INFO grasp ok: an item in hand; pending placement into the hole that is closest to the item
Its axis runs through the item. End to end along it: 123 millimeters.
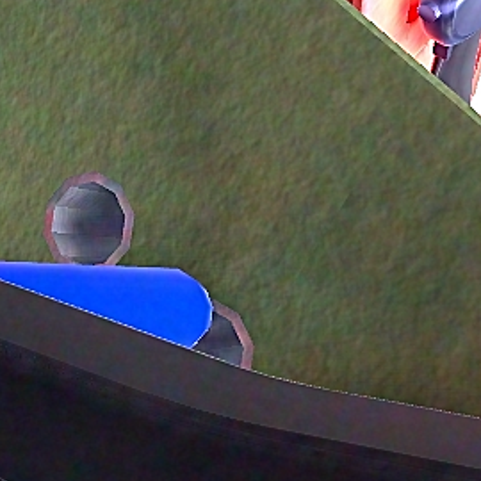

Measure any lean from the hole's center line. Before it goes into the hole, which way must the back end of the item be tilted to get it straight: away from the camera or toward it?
The back end must be tilted 15° toward the camera.
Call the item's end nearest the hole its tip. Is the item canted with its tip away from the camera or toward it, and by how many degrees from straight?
Tip toward the camera, 15°
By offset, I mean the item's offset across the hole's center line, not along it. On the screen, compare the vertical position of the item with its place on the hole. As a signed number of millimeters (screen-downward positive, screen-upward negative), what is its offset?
-4.1 mm
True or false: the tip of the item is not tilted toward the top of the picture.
True
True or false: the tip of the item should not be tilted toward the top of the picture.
False
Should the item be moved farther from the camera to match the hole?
Yes
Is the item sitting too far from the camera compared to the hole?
No
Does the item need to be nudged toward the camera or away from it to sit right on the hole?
Away from it
